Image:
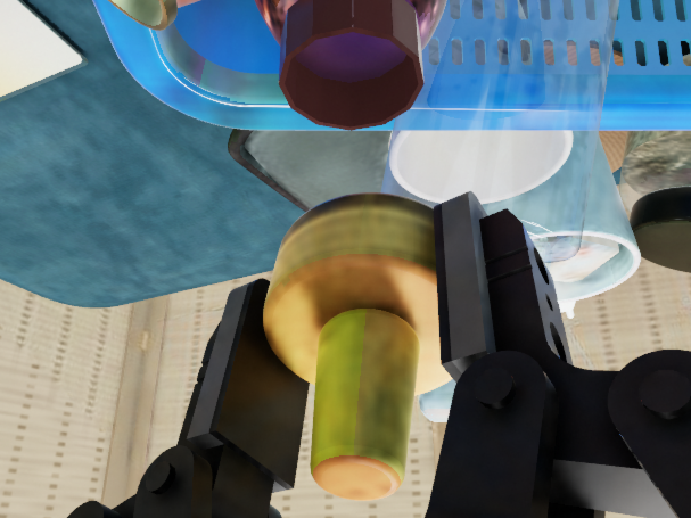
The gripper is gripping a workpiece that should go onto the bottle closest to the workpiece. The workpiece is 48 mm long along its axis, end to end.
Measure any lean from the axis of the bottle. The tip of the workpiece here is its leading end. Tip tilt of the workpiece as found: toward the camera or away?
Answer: As found, the tip is tilted 21° away from the camera.

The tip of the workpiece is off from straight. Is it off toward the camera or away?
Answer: away

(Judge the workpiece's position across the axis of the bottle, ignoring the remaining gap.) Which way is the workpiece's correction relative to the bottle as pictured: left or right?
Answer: Left

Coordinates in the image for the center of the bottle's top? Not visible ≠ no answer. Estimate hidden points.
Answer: (351, 84)

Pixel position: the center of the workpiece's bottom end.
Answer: (376, 268)

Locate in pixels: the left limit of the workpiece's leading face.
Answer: (280, 265)

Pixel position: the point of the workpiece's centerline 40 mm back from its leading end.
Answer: (360, 436)

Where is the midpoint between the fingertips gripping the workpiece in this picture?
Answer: (366, 291)

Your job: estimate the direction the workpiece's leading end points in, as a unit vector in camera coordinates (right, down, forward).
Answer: [0.10, -0.68, 0.73]

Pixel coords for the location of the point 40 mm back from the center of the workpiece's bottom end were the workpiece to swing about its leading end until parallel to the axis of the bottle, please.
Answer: (383, 467)

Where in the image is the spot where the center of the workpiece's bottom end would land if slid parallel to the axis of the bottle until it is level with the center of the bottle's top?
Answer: (369, 84)
